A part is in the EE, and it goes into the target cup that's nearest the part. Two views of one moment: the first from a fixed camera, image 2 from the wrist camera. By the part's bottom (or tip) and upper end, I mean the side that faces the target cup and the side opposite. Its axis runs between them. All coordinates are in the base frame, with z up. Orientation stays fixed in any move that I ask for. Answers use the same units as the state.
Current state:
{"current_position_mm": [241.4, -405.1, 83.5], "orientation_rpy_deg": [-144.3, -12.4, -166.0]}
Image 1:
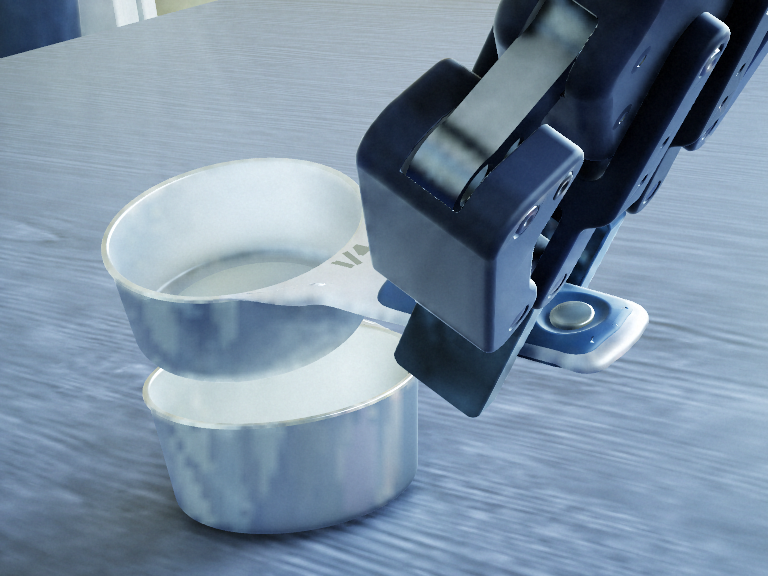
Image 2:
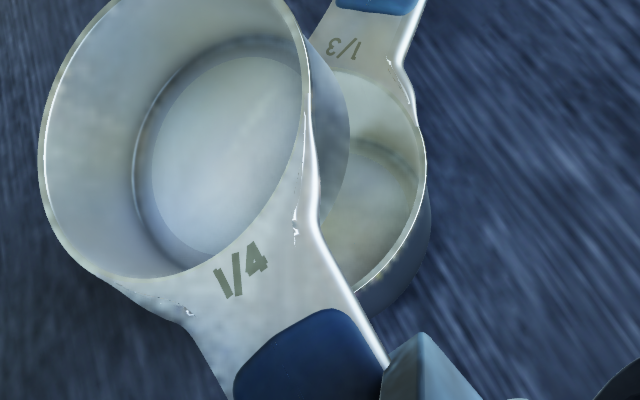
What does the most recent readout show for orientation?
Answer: [-144.3, -12.4, -166.0]
